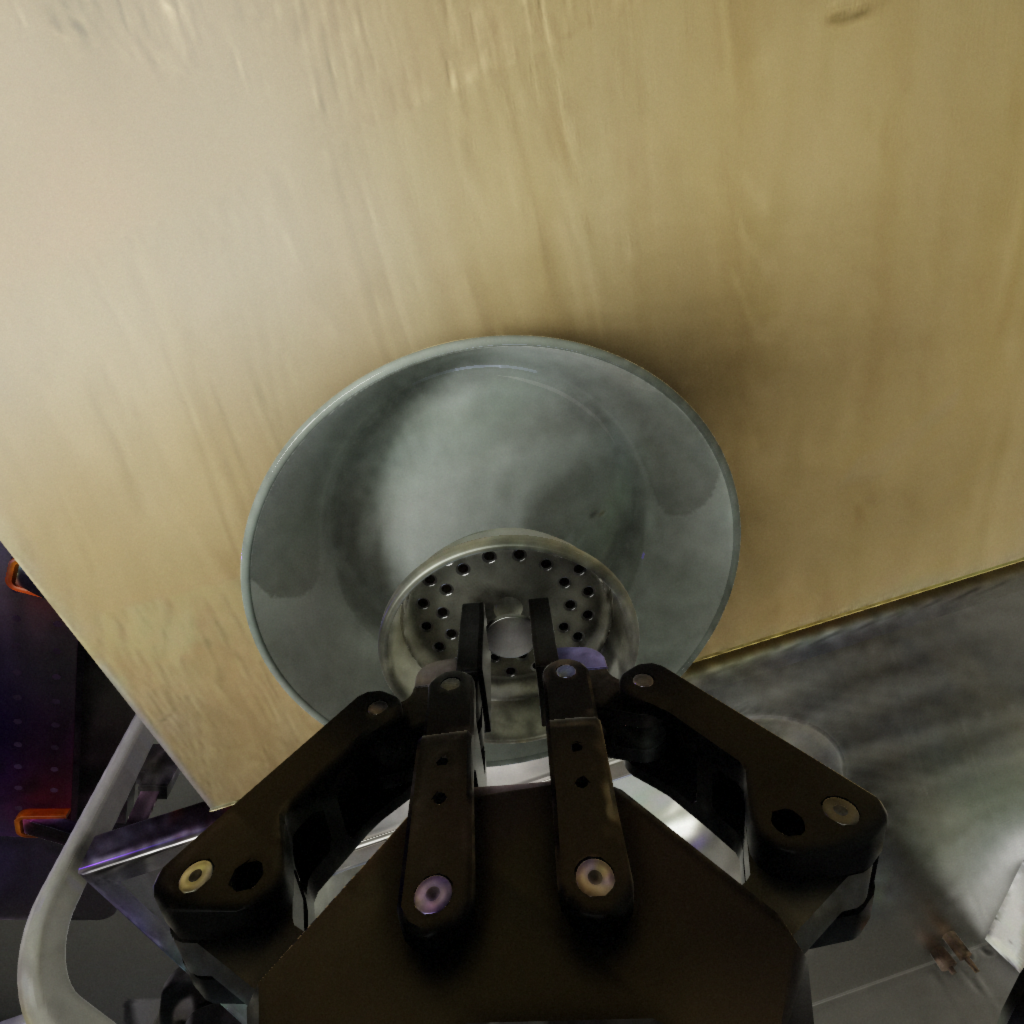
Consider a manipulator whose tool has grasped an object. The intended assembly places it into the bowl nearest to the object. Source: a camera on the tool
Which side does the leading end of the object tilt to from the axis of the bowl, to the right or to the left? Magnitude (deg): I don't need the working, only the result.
7° right

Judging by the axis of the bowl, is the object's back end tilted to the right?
no
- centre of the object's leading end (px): (506, 607)
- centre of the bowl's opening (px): (509, 593)
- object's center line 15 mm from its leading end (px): (508, 635)
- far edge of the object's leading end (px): (526, 675)
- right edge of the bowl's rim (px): (737, 525)
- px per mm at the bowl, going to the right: 2.8
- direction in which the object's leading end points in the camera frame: [-0.05, -0.46, 0.88]
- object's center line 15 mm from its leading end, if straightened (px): (514, 634)
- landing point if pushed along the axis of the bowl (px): (503, 597)
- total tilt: 7°
